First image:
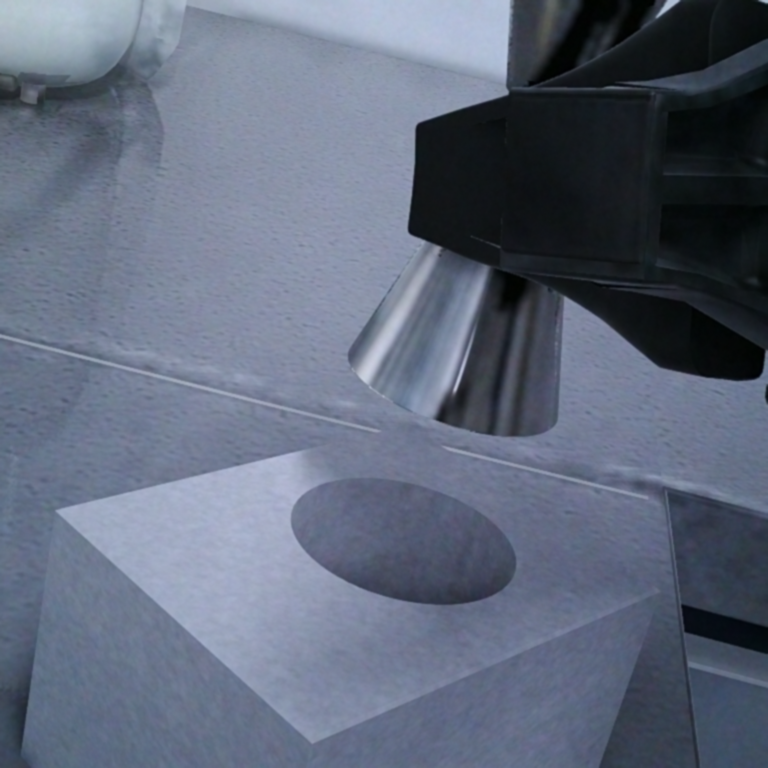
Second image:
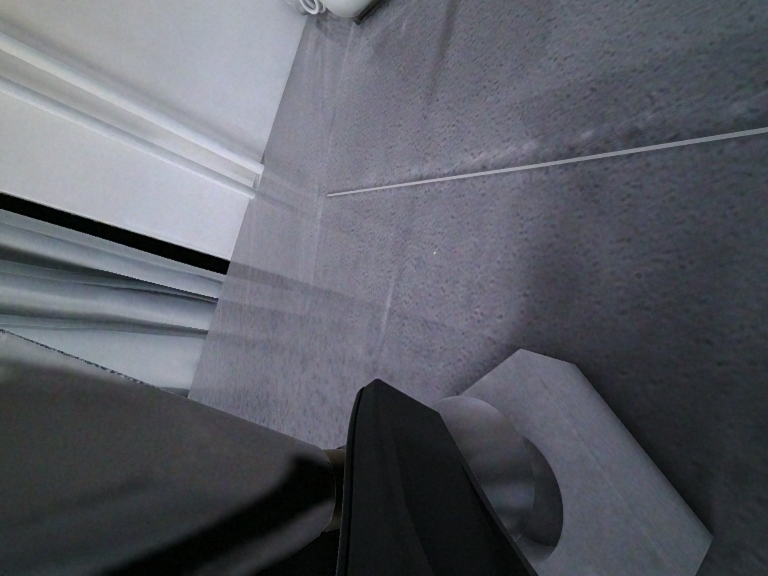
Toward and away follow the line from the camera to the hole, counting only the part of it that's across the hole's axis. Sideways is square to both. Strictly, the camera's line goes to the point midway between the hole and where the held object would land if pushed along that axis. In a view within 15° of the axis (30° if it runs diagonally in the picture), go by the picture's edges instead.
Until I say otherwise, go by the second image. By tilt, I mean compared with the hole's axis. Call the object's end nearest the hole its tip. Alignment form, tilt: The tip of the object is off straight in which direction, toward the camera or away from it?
The tip is off straight by 5° away from the camera.
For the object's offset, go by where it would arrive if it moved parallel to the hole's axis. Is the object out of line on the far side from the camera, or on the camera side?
On the camera side, 8 mm.
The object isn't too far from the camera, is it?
No, it isn't.
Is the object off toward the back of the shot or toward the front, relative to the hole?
Toward the front
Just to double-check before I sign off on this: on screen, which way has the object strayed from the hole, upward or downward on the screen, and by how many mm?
Upward, 8 mm
